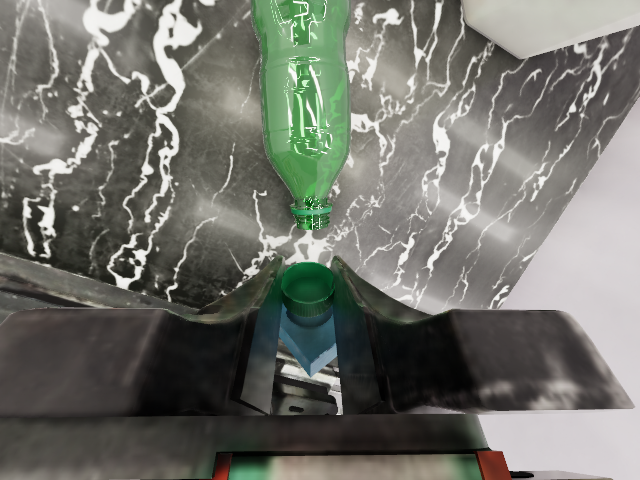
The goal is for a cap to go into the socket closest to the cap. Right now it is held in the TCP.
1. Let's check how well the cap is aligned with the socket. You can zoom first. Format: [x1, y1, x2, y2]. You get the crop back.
[210, 230, 430, 450]
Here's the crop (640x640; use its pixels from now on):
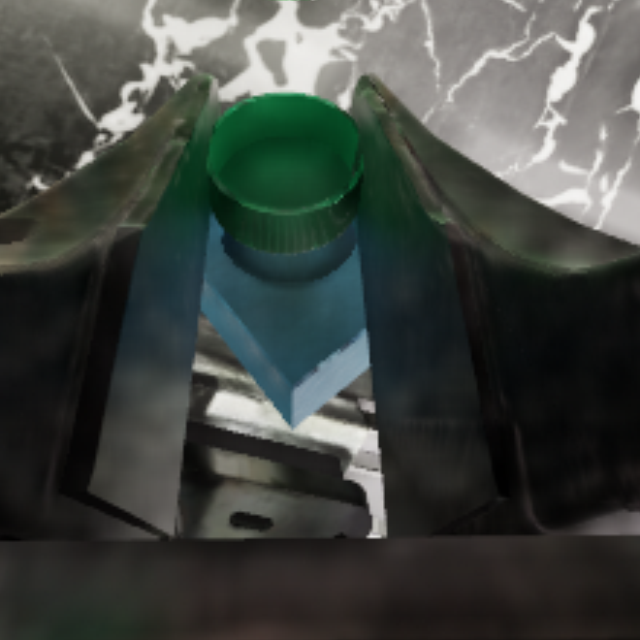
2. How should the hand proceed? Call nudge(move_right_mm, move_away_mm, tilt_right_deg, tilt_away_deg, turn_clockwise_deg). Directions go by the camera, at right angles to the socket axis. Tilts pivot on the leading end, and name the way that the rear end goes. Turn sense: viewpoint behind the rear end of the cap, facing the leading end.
nudge(0.9, 19.8, -1, 2, 0)
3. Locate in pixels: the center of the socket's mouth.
[289, 223]
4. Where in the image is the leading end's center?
[285, 192]
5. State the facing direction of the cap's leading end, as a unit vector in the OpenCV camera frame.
[-0.04, 0.78, 0.63]
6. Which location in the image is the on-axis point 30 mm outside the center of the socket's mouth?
[289, 136]
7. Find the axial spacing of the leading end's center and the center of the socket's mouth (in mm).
35.0
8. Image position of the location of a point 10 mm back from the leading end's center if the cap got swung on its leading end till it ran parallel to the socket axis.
[285, 156]
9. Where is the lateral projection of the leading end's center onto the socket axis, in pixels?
[289, 120]
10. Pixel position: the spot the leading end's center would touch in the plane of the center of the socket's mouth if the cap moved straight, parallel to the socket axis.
[285, 295]
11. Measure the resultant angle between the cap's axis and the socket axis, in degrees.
2
